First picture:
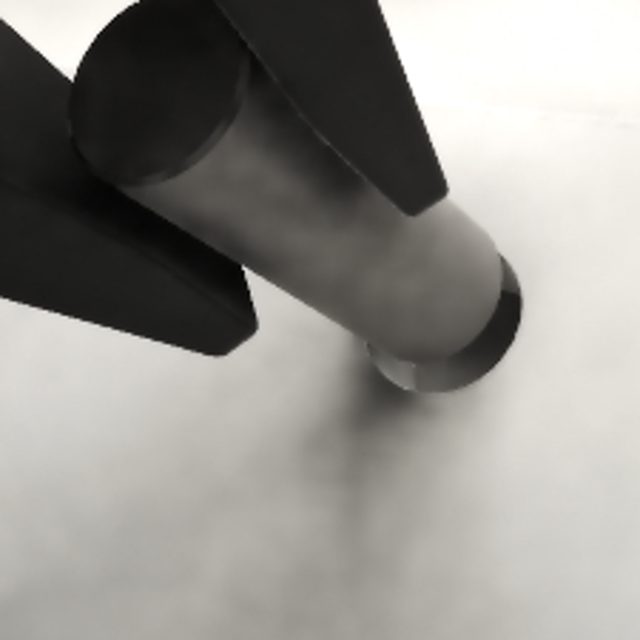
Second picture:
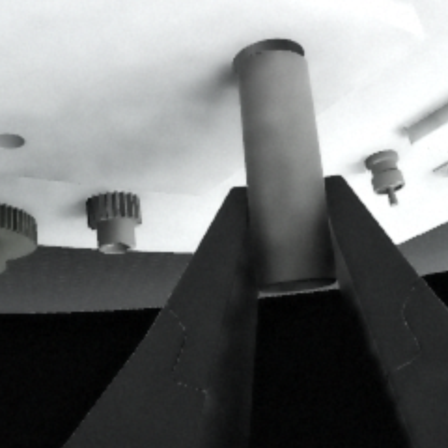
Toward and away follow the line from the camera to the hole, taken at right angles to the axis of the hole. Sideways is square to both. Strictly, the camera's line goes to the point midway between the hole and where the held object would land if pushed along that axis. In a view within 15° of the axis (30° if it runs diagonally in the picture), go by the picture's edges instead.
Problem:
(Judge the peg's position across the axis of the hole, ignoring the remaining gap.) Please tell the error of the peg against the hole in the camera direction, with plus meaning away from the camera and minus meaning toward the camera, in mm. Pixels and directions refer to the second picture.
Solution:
-1.7 mm

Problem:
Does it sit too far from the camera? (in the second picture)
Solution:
No.

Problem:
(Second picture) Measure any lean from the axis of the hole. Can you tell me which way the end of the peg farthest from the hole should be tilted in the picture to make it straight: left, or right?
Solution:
Right

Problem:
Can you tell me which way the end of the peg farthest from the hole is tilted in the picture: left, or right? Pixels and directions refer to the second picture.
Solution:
Left

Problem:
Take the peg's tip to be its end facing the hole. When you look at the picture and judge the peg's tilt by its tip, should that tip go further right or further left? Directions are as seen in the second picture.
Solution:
The tip should go further left.

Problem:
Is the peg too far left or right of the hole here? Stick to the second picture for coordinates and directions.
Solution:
right

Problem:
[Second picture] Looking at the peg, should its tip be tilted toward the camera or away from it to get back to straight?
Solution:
away
